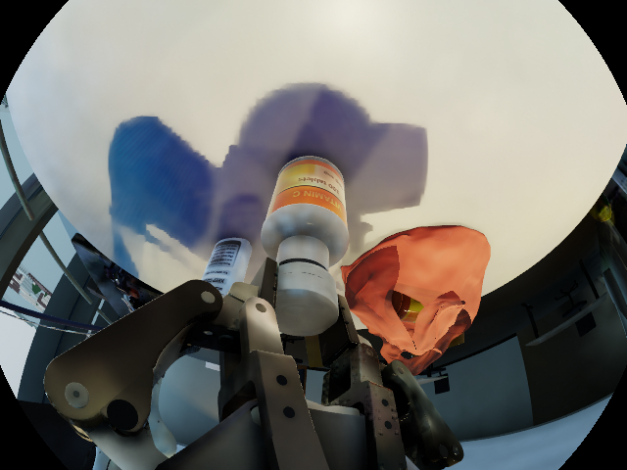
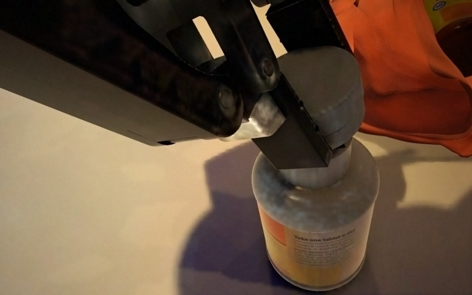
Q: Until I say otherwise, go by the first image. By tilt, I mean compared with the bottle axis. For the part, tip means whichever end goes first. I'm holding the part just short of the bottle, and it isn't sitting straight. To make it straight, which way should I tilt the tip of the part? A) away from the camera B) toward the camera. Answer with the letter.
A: B
